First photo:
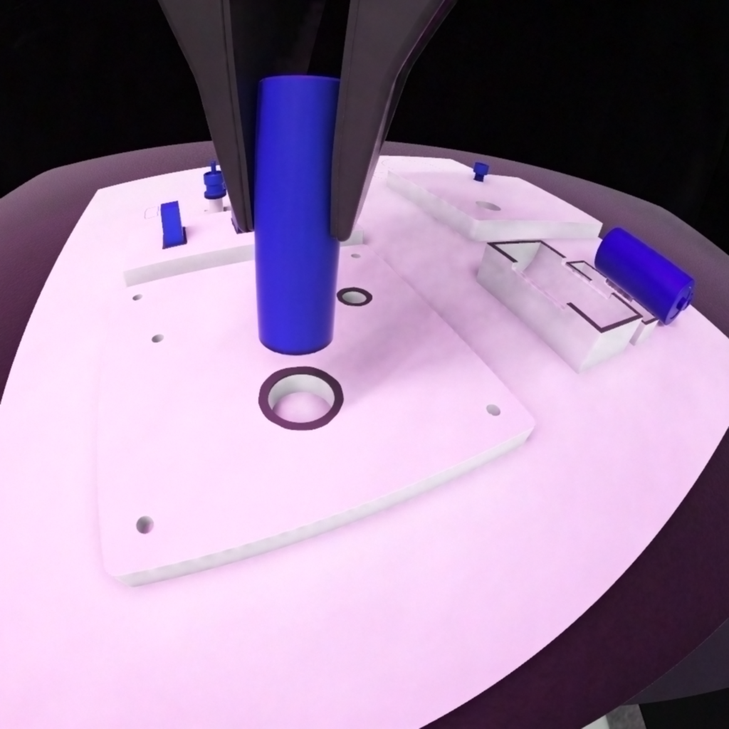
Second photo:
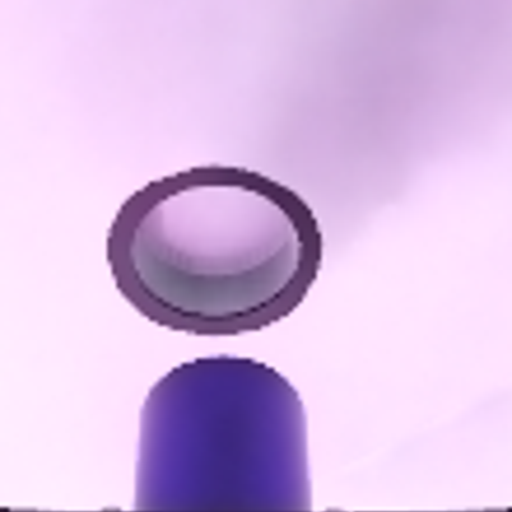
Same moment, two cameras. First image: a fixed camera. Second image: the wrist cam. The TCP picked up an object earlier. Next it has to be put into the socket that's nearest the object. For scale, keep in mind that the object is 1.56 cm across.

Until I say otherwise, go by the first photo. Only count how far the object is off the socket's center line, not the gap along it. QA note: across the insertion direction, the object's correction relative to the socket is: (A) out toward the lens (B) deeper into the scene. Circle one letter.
B
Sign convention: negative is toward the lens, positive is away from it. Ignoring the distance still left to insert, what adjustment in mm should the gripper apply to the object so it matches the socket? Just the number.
3.5
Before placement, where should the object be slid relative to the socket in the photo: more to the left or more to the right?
It should be slid more to the right.
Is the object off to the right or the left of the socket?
It's off to the left.
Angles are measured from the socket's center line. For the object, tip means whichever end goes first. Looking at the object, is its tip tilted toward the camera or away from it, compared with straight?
toward
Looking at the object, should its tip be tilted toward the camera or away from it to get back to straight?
away
